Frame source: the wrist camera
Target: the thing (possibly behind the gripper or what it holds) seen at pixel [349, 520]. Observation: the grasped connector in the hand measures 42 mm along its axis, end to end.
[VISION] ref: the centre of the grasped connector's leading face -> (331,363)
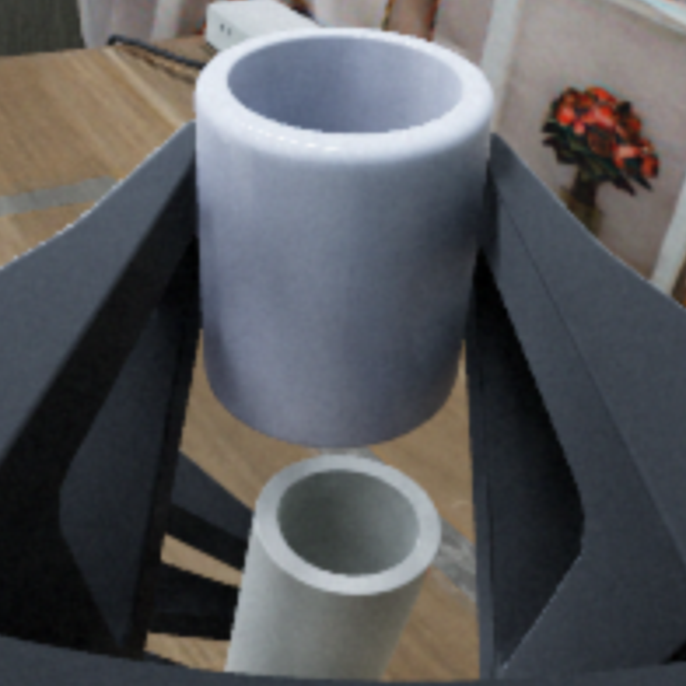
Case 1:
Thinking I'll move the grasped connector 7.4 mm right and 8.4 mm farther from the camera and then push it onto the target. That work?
No. That move goes the wrong way. Tilt the grasped connector's upper end 6° right, pivoting on its lower end. Move the grasped connector 7.4 mm right and 8.4 mm closer to the camera. Then guide it straight on.
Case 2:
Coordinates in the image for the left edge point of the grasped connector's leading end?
(208,343)
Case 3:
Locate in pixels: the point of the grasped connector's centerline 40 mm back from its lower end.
(344,96)
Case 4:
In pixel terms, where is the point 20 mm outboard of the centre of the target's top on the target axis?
(374,427)
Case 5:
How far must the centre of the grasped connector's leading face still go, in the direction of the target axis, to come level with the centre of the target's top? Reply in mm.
21.9 mm
